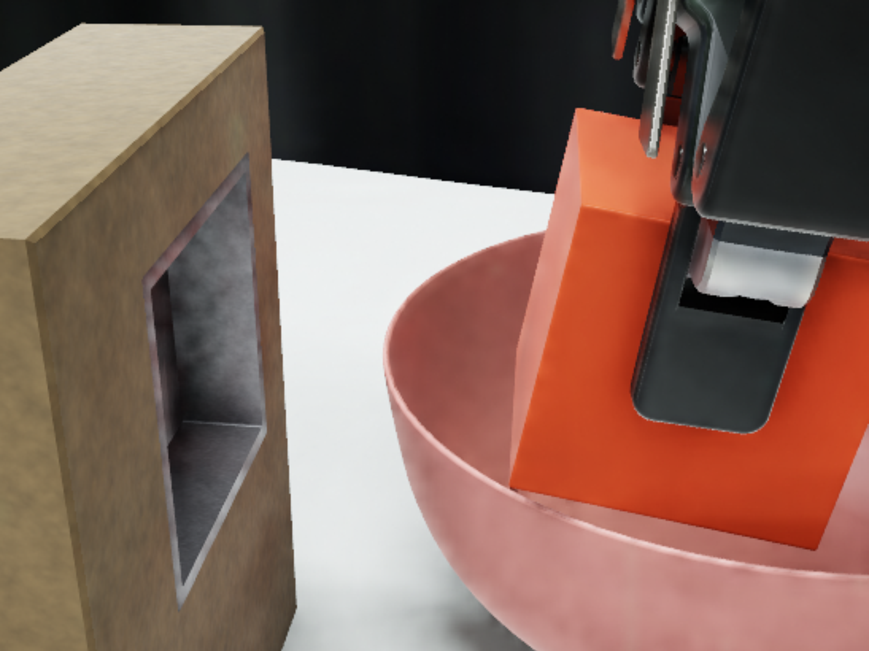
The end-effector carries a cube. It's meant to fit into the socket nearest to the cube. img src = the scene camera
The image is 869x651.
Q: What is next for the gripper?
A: Tilt the cube's back end 8° toward the top of the picture and 7° toward the viewer, pivoting on its leading end. Move the cube 17.7 mm toward the bottom of the picture and 17.1 mm toward the viewer. Then guide it straight in.
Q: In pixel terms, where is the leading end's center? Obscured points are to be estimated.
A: (543, 288)
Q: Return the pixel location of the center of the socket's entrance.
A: (215, 369)
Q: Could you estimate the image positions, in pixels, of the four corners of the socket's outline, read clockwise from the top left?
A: (245, 171), (262, 426), (182, 587), (150, 289)
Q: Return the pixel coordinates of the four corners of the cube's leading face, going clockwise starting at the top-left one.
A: (576, 106), (581, 203), (508, 488), (516, 350)
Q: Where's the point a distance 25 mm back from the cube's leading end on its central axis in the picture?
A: (679, 316)
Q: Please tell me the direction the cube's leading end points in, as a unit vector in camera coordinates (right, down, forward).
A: [-0.98, -0.20, 0.04]
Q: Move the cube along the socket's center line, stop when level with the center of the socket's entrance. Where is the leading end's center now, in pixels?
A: (245, 273)
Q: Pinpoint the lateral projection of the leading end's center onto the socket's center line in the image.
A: (534, 389)
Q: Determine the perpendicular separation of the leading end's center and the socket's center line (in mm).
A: 24.7
